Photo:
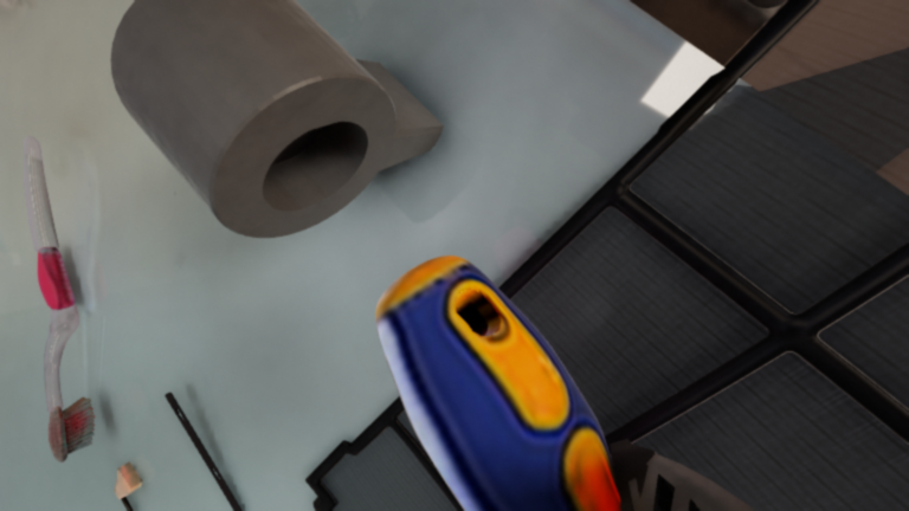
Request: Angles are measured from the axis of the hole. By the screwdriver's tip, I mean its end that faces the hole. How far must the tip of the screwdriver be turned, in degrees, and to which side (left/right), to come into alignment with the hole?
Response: 11 degrees, left
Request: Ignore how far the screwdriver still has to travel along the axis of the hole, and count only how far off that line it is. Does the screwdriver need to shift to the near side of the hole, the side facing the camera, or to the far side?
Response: far
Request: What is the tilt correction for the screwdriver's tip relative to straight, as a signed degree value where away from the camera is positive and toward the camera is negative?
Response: +3°
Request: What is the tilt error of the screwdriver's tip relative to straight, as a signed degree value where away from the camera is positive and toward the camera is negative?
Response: -3°
